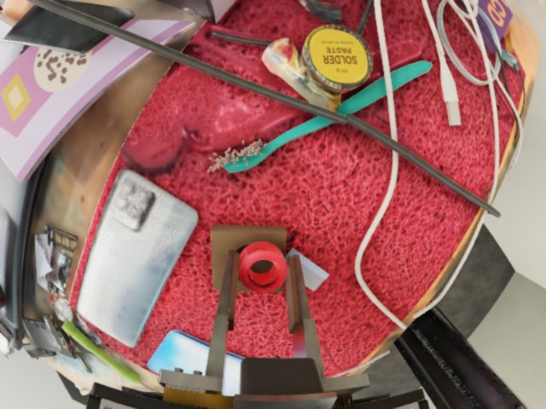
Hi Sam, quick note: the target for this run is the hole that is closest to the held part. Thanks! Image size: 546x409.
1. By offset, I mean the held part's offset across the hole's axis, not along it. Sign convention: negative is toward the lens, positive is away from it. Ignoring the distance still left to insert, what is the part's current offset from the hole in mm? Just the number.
-4.7

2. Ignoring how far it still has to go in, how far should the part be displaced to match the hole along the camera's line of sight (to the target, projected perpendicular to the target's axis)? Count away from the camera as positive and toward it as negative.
+4.7 mm

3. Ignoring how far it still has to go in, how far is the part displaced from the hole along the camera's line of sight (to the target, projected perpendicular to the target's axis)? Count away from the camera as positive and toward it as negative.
-4.7 mm

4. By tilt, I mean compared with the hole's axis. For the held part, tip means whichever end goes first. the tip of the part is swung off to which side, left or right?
left

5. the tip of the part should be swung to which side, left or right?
right

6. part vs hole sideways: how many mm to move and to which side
5.7 mm, left

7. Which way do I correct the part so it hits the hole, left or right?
left

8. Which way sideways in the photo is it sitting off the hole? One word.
right
